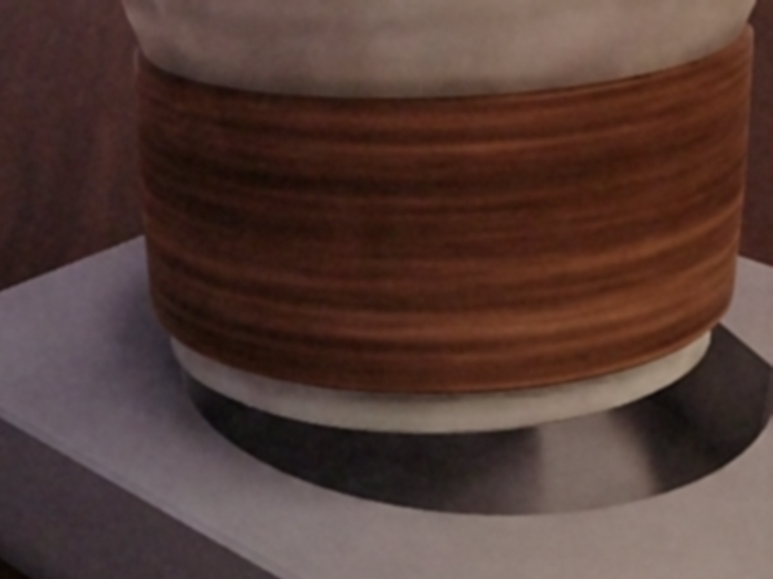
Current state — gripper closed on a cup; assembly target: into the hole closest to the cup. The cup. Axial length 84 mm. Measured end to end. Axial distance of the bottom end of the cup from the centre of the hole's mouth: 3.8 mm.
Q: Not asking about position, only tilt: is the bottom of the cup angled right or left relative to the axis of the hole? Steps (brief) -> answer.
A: Bottom at [433, 332]
30 mm back along its center line: [434, 88]
If it were straight, that would be at [448, 97]
The difference has a component of 14.9 px left
At about 8.84 px/mm, that's 14.9 / 8.84 = 1.7 mm
Its tail end leans asin(1.7 / 30) = 3° that way, so its bottom points right
Answer: Right

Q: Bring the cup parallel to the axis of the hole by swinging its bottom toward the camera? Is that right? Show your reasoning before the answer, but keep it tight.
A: If it were straight, the cup would be seen about 63° from end-on
It's seen about 69° from end-on
Its tail end leans 69 - 63 = 6° away from the camera, so its bottom points toward the camera
Answer: No

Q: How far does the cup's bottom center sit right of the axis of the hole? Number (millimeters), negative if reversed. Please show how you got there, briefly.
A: Bottom at [433, 332], hole at [471, 357]
Gap along the axis ≈ 3.8 mm
Pushed straight in, it lands at [432, 359]
Its miss has a component of 38.6 px left
Scale that way ≈ 8.19 px/mm
Offset = 38.6 / 8.19 = 4.7 mm
Answer: -4.7
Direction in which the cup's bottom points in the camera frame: [0.07, 0.90, 0.42]
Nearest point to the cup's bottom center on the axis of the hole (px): [473, 330]
